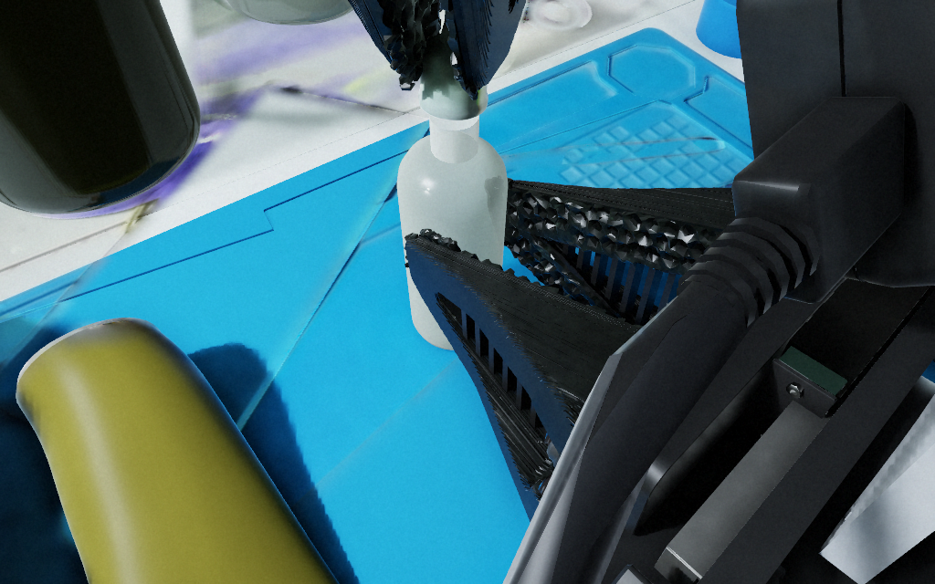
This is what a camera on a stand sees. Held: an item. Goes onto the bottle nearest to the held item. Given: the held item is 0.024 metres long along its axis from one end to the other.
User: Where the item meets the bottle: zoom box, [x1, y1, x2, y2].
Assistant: [400, 50, 500, 150]
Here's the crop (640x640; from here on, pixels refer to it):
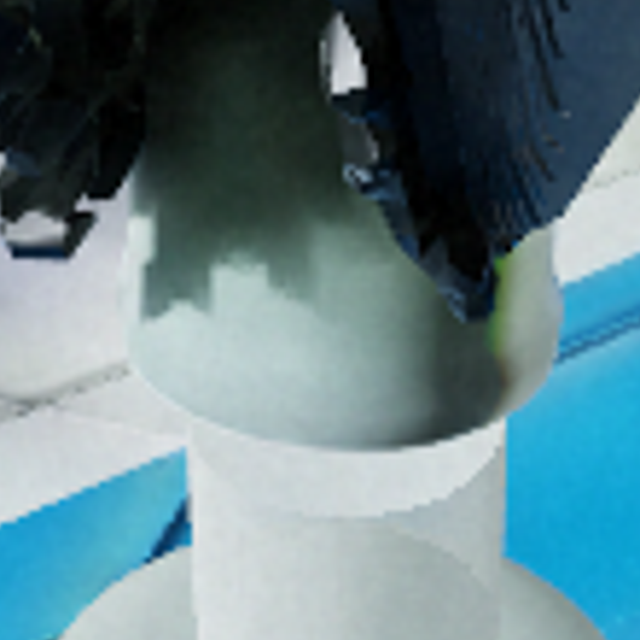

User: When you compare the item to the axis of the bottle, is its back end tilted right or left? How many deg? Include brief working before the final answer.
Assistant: Bottom at (339, 330)
10 mm back along its center line: (348, 45)
If it were straight, that would be at (335, 61)
The difference has a component of 13.2 px right
At about 31.78 px/mm, that's 13.2 / 31.78 = 0.4 mm
Its back end leans asin(0.4 / 10) = 2° that way, so its bottom points left
Final answer: right, 2°

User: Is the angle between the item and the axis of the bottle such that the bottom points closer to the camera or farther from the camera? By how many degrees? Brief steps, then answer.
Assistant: If it were straight, the item would be seen about 53° from end-on
It's seen about 59° from end-on
Its back end leans 59 - 53 = 6° farther from the camera, so its bottom points closer to the camera
Final answer: closer, 6°
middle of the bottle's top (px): (347, 412)
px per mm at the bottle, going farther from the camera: 18.8
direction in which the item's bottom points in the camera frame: [-0.04, 0.68, 0.73]
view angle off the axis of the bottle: 52°
